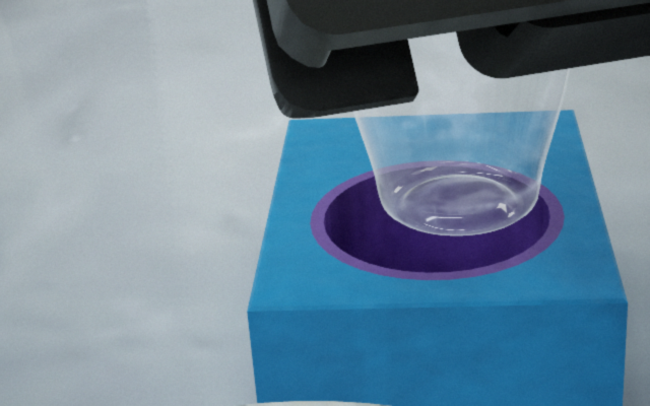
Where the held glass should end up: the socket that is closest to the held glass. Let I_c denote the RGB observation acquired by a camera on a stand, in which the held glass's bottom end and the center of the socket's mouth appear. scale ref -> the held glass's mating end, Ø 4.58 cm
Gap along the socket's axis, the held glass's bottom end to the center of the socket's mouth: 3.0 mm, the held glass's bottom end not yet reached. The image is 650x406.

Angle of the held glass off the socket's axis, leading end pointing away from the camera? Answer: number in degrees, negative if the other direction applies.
-1

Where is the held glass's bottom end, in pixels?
(458, 205)

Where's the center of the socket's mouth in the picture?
(436, 215)

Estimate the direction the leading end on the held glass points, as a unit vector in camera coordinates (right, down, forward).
[0.07, 0.89, 0.45]

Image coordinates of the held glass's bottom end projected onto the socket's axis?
(435, 202)

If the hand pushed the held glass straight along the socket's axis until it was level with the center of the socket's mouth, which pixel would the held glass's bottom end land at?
(459, 217)
